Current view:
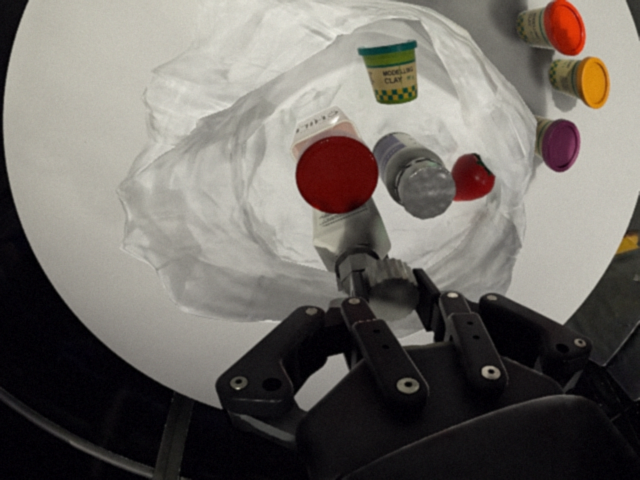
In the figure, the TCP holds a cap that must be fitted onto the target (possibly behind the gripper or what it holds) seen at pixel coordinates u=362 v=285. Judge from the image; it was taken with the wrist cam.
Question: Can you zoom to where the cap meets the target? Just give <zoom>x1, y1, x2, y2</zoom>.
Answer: <zoom>300, 220, 440, 360</zoom>
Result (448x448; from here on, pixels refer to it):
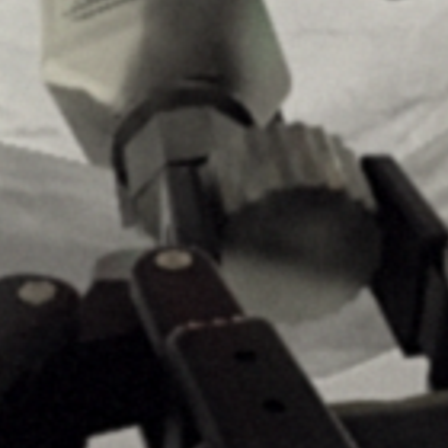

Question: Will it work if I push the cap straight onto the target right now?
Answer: No. Tilt the cap's rear end 6 deg away from the viewer, pivoting on its leading end. Move the cap 15.0 mm to the left and 5.5 mm away from the viewer. Then slide it straight on.
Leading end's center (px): [276, 195]
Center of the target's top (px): [198, 208]
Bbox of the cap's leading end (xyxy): [188, 120, 362, 264]
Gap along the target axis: 8.4 mm
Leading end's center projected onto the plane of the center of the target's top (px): [267, 167]
